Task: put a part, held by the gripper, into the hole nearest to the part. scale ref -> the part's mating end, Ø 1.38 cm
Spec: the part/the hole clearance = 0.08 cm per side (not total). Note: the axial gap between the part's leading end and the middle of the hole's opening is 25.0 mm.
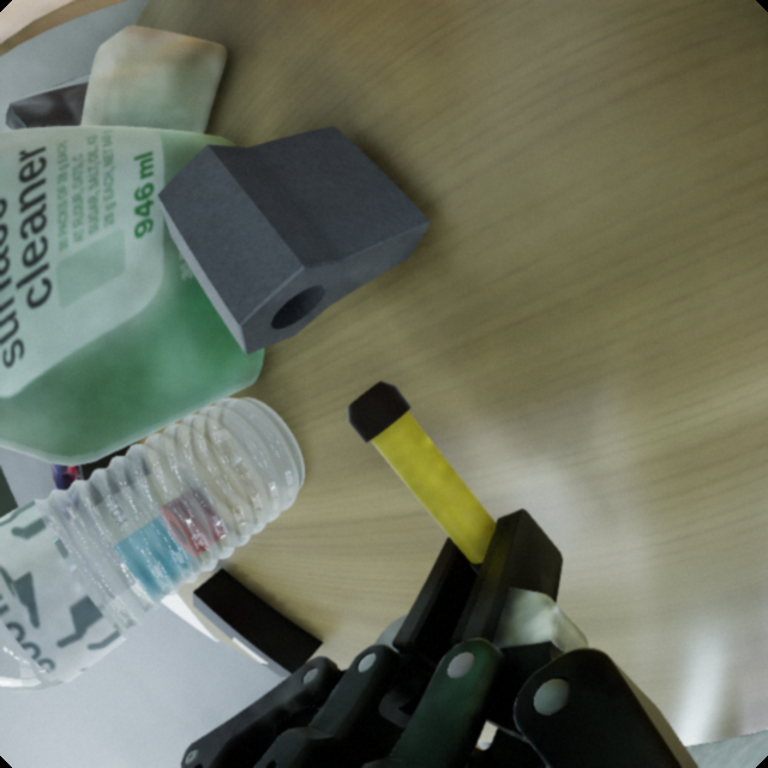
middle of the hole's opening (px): (298, 308)
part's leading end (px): (364, 394)
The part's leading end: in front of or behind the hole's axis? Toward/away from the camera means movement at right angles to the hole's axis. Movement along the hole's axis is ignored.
behind
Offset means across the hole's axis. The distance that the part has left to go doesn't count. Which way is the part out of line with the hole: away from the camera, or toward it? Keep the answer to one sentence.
It is out of line away from the camera.
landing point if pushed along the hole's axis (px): (302, 312)
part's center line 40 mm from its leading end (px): (466, 521)
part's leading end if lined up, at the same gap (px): (363, 393)
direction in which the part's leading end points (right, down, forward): [-0.62, -0.78, 0.03]
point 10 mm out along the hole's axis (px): (323, 341)
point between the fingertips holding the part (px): (505, 546)
